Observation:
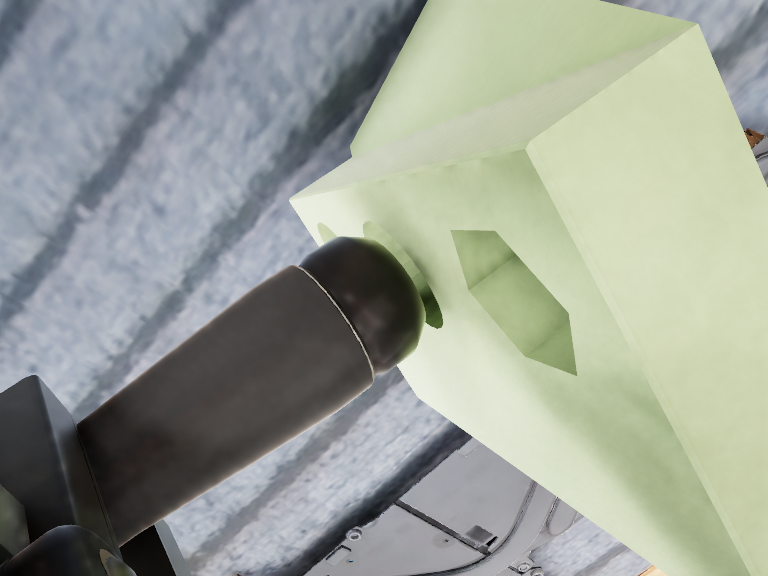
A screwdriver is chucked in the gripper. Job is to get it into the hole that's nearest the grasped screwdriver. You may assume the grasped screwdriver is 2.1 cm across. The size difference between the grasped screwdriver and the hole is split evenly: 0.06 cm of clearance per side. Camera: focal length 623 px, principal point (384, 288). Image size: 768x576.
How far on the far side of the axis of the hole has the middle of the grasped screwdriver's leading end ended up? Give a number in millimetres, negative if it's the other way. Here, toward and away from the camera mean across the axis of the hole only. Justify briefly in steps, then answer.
Leading end at (399, 277), hole at (401, 275)
Gap along the axis ≈ 3.3 mm
Pushed straight in, it lands at (416, 265)
Its miss has a component of 18.0 px toward the camera
Scale that way ≈ 1.57 px/mm
Offset = 18.0 / 1.57 = 11.5 mm
So: -11.5

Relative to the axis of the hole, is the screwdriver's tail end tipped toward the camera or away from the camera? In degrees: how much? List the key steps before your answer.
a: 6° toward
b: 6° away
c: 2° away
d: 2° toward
If it were straight, the screwdriver would be seen about 76° from end-on
It's seen about 70° from end-on
Its tail end leans 76 - 70 = 6° toward the camera, so its leading end points away from the camera
So: a

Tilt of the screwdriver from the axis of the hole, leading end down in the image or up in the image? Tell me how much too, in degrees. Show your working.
Leading end at (399, 277)
30 mm back along its center line: (229, 394)
If it were straight, that would be at (232, 397)
The difference has a component of 3.5 px up in the image
At about 7.17 px/mm, that's 3.5 / 7.17 = 0.5 mm
Its tail end leans asin(0.5 / 30) = 1° that way, so its leading end points down in the image
So: Down, 1°

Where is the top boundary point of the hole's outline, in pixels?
(363, 222)

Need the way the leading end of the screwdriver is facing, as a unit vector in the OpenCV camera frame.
[0.78, -0.54, 0.32]

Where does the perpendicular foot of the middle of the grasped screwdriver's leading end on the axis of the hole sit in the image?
(386, 286)

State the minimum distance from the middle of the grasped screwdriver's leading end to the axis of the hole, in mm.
11.5 mm
